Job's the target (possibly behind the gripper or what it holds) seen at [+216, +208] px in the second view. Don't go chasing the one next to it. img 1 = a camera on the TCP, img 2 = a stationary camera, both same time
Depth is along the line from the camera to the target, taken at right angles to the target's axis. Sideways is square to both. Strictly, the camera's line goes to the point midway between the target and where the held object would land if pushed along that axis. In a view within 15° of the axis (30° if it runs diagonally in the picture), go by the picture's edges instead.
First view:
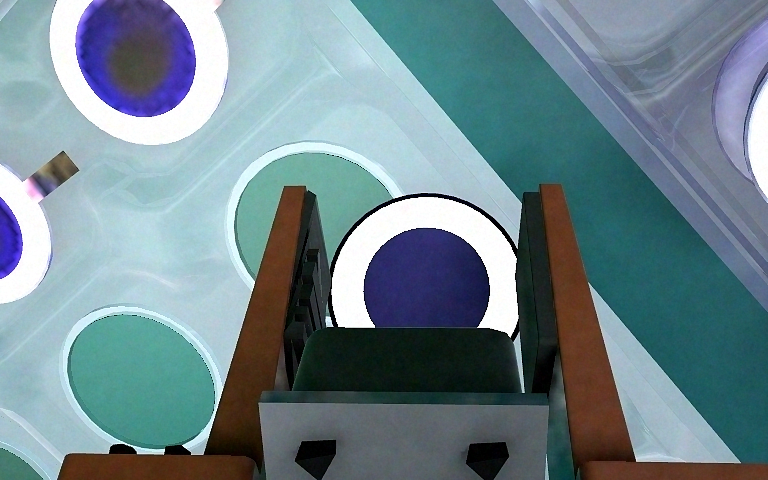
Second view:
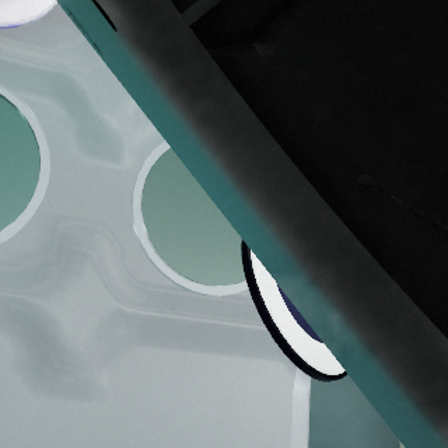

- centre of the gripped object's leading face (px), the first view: (426, 290)
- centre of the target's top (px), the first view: (318, 237)
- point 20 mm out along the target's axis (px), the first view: (296, 272)
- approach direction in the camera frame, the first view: [0.17, -0.38, 0.91]
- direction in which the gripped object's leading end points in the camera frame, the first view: [0.07, 0.21, 0.97]
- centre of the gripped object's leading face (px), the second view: (297, 293)
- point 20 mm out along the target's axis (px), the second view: (248, 190)
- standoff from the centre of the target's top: 14.8 mm
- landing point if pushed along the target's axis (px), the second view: (269, 297)
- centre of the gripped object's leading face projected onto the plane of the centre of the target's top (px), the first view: (434, 263)
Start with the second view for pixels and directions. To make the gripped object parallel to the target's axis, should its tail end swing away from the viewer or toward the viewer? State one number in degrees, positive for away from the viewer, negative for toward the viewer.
-34
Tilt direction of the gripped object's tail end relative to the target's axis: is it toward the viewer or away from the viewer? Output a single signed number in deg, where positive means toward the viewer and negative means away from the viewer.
-34
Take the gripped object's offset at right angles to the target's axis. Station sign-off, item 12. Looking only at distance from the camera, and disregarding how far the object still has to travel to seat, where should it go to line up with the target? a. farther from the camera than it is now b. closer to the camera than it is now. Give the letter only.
b
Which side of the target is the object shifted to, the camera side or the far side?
The far side, 6.5 mm.
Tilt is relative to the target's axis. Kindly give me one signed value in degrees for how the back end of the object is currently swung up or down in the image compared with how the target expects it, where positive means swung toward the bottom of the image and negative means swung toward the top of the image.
-9°
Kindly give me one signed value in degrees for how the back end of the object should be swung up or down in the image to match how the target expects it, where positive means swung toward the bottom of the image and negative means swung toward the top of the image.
+9°
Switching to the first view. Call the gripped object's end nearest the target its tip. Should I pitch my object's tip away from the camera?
No.
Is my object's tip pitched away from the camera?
Yes.
